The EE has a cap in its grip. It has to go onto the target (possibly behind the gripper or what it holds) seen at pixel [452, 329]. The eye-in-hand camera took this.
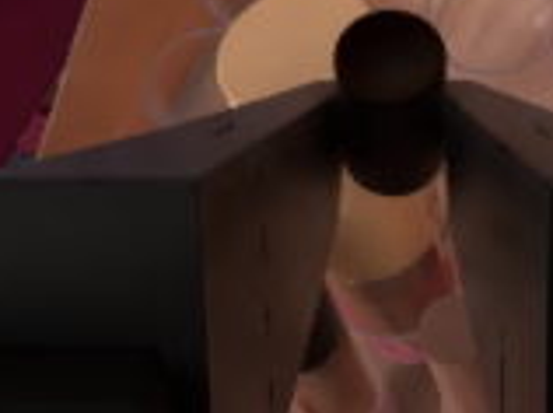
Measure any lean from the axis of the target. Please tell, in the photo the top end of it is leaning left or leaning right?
right

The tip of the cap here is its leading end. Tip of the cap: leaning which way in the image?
Left

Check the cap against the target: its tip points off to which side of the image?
Left

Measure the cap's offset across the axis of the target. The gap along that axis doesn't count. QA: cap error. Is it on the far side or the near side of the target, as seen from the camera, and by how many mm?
Far side, 8.0 mm

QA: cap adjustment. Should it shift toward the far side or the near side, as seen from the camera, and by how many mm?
Near side, 8.0 mm

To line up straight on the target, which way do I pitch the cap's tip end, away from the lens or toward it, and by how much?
Toward the lens, 7°
